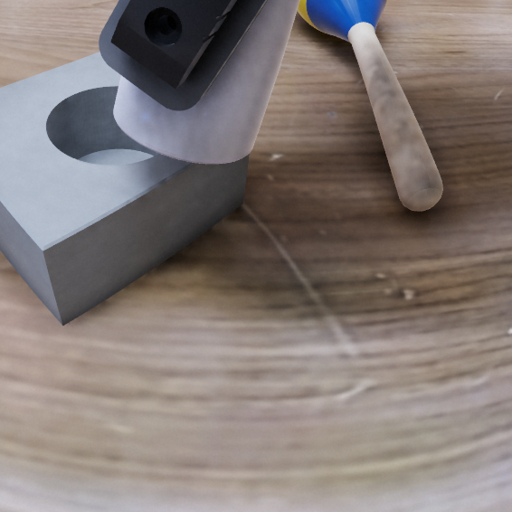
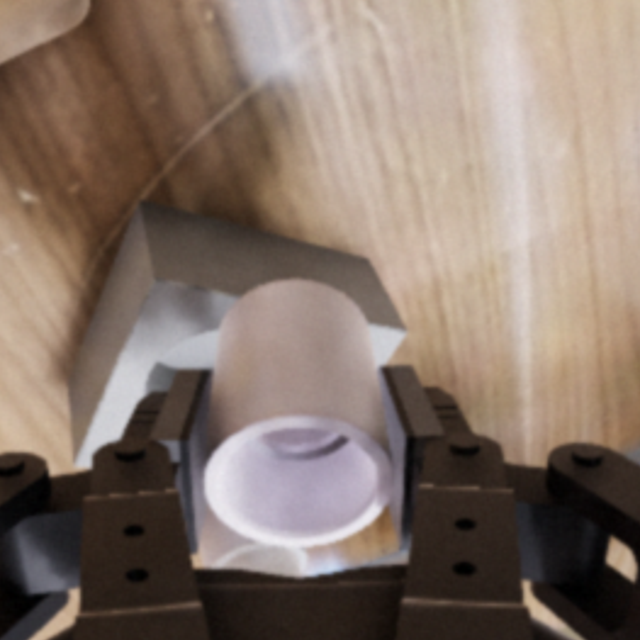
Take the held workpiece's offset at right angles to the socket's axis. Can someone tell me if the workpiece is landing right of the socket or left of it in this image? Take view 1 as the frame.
It's landing right of it.
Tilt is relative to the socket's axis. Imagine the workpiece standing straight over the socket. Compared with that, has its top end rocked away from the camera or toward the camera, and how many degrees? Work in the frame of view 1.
Away from the camera, 9 degrees.
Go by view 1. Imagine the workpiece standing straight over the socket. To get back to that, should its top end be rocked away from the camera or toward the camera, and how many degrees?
Toward the camera, 9 degrees.
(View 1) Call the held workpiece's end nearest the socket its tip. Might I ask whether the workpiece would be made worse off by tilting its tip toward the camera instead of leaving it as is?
Yes
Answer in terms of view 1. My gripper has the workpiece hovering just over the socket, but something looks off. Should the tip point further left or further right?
Further right.
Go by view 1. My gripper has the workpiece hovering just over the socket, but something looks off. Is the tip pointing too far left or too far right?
Too far left.
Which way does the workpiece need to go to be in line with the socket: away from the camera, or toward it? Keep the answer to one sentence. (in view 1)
It needs to go away from the camera.
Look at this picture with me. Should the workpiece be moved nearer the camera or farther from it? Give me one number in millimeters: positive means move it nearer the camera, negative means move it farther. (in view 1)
-24.2 mm
